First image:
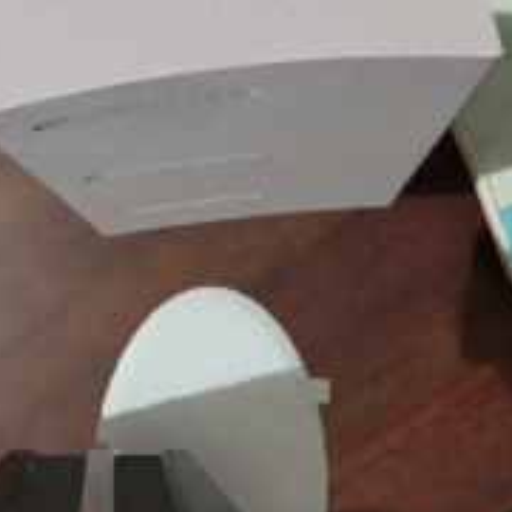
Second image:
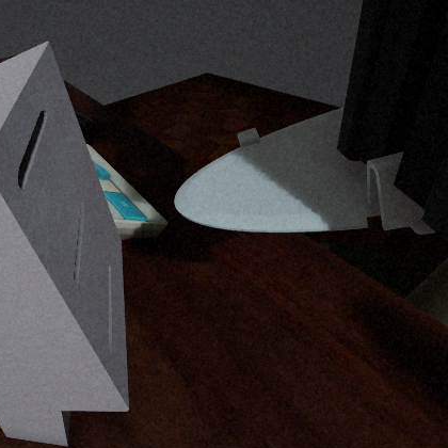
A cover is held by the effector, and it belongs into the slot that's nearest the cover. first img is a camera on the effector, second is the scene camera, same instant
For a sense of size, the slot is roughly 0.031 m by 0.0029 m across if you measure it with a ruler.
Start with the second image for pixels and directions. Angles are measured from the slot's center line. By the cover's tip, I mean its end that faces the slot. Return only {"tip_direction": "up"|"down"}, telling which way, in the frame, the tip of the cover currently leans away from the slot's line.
{"tip_direction": "down"}
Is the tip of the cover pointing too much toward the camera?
No
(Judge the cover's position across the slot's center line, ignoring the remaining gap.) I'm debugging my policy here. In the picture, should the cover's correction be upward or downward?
Downward
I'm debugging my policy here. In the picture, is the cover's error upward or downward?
Upward
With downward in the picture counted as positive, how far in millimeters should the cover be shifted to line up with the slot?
+4 mm
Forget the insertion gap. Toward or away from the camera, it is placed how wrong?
Too far away from the camera
